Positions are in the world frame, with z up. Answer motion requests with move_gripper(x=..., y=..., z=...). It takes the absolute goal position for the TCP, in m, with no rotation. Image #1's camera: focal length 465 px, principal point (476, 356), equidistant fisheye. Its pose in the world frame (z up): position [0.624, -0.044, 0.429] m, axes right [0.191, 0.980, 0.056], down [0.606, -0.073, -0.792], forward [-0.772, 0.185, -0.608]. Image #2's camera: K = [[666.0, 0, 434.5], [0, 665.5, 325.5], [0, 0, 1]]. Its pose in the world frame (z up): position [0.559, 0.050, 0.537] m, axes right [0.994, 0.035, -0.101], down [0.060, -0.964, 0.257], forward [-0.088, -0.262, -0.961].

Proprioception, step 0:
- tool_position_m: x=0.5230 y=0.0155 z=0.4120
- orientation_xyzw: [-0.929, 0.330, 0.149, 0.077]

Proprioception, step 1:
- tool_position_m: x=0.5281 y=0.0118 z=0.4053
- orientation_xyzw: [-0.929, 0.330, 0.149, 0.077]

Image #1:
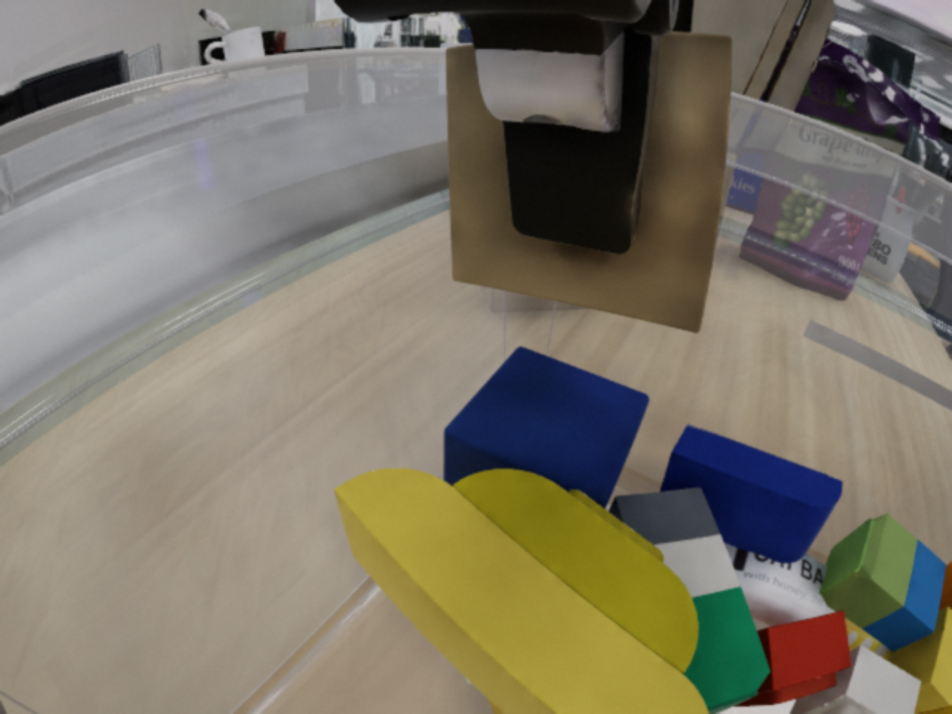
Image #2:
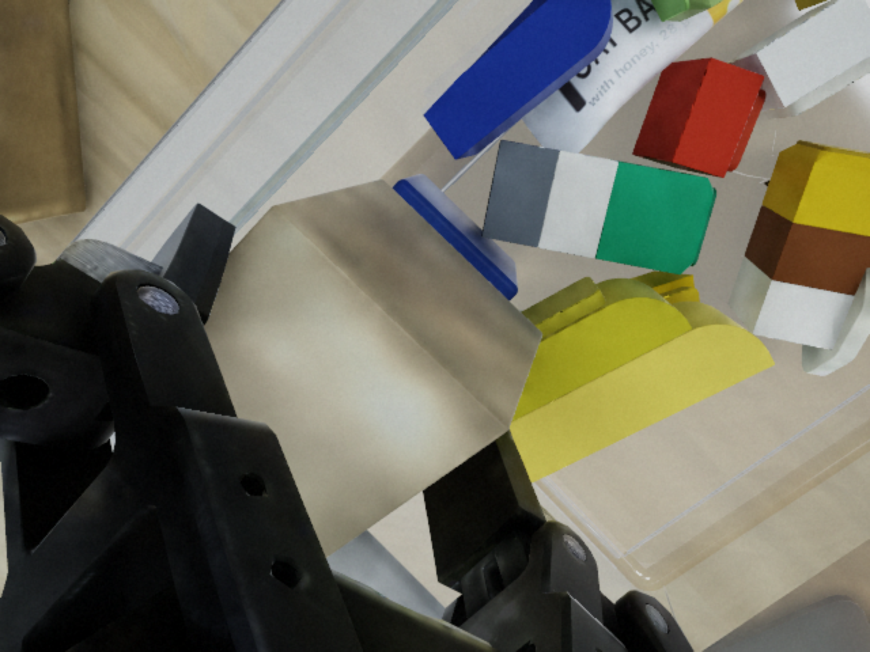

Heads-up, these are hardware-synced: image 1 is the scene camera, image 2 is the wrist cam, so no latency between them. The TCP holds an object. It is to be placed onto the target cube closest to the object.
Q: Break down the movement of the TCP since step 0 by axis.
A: x=0.0051 y=-0.0037 z=-0.0067

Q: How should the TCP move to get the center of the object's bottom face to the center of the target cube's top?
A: move_gripper(x=0.5269, y=0.0097, z=0.3560)

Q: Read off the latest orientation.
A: [-0.929, 0.330, 0.149, 0.077]

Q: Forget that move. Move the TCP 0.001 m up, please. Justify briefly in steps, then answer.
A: Now at x=0.5281 y=0.0118 z=0.4053
Move by x=0.0000 y=0.0000 z=0.0010
x: 0.5281 + 0.0000 = 0.5281
y: 0.0118 + 0.0000 = 0.0118
z: 0.4053 + 0.0010 = 0.4063
=> move_gripper(x=0.5281, y=0.0118, z=0.4063)
